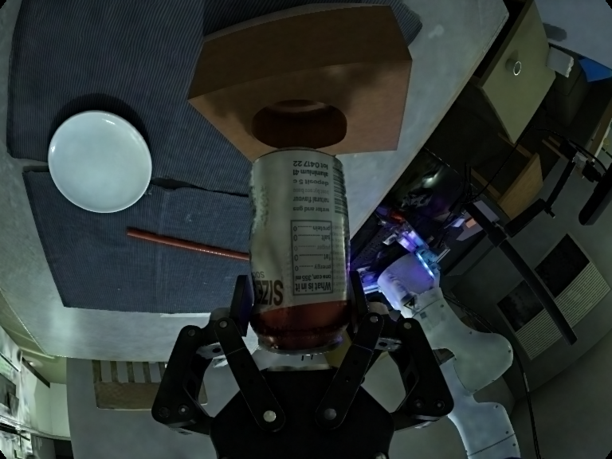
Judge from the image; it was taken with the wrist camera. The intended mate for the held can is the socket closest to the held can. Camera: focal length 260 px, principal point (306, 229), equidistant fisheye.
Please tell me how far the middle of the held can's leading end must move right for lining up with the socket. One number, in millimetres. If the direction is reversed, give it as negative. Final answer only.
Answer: +1.4

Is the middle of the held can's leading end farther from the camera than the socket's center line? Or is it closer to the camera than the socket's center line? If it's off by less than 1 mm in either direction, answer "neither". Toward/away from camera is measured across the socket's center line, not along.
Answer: farther

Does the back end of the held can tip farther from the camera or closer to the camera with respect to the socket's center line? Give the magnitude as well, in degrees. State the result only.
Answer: farther, 1°
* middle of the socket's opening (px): (300, 129)
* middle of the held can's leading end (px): (299, 162)
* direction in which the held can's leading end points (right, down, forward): [-0.02, -0.99, 0.15]

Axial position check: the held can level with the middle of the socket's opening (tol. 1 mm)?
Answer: no
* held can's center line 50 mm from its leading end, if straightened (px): (299, 233)
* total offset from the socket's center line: 7.4 mm
